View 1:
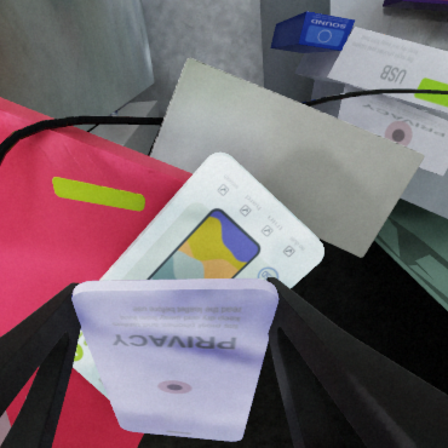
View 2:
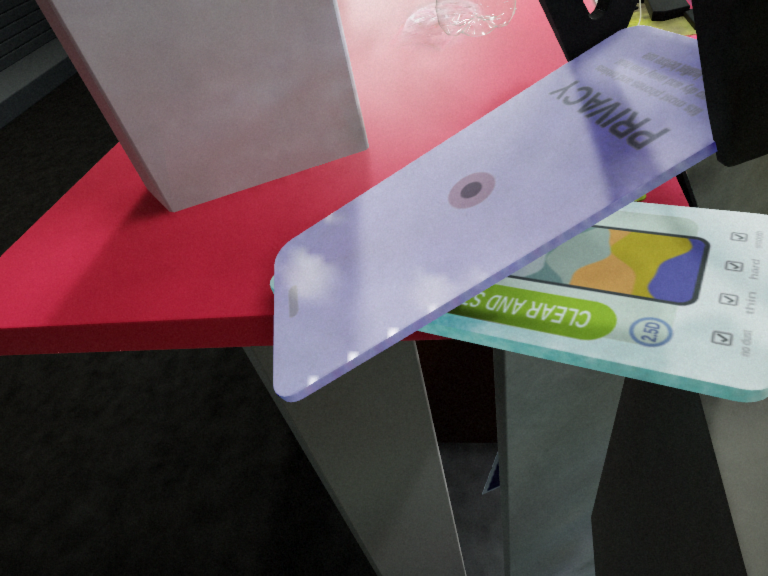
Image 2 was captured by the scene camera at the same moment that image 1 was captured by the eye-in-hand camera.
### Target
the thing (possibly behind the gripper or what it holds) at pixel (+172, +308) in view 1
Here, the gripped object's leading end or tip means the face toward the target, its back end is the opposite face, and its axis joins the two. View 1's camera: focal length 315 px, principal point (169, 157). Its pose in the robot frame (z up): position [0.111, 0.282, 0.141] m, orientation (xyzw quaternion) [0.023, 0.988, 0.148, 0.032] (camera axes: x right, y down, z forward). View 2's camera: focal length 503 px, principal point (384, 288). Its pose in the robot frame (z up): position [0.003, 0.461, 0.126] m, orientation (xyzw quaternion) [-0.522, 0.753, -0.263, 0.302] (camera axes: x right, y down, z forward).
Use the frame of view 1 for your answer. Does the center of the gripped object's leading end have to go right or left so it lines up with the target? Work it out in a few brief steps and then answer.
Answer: Leading end at (176, 377), target at (172, 308)
Gap along the axis ≈ 27.5 mm
Pushed straight on, it lands at (178, 326)
Its miss has a component of 6.7 px right
Scale that way ≈ 1.94 px/mm
Offset = 6.7 / 1.94 = 3.5 mm
Final answer: left
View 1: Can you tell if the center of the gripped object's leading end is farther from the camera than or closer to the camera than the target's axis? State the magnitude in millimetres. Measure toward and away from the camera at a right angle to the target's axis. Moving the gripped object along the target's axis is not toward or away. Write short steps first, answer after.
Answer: View 1: leading end at (176, 377), target at (172, 308)
View 2: leading end at (476, 199), target at (508, 253)
Let g be the gap along the axis, d the offset away from view 1's camera, and s the offset to the right in view 1
s ≈ 3.4 mm
In view 1 it looks 26.7 mm out along the axis: 0.68 g + 0.73 d - 0.01 s = 26.7
In view 2 it looks 16.2 mm out along the axis: 0.76 g - 0.23 d - 0.61 s = 16.2
Solving: g = 27.4 mm, d = 11.1 mm
Final answer: 11.1 mm farther
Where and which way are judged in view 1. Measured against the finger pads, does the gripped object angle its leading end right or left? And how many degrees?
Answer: Unclear from this view: somewhere between 13° left and 20° right. I'd look again from closer, or from another side.
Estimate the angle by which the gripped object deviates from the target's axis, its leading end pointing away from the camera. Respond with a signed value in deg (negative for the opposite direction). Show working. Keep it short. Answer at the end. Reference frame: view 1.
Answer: If it were straight, the gripped object would be seen about 52° from end-on
It's seen about 71° from end-on
Its back end leans 71 - 52 = 19° farther from the camera, so its leading end points closer to the camera
Final answer: -19
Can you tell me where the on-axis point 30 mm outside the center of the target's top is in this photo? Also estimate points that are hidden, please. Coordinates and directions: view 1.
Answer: (168, 362)
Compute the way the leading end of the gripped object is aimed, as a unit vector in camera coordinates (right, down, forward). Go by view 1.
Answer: [0.06, -0.58, 0.81]
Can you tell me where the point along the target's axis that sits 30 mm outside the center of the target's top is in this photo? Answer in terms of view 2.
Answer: (507, 177)
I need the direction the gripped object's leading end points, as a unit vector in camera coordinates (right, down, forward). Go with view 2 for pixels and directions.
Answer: [0.48, 0.59, 0.65]
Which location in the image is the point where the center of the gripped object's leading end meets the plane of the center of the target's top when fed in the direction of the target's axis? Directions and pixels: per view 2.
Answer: (481, 267)
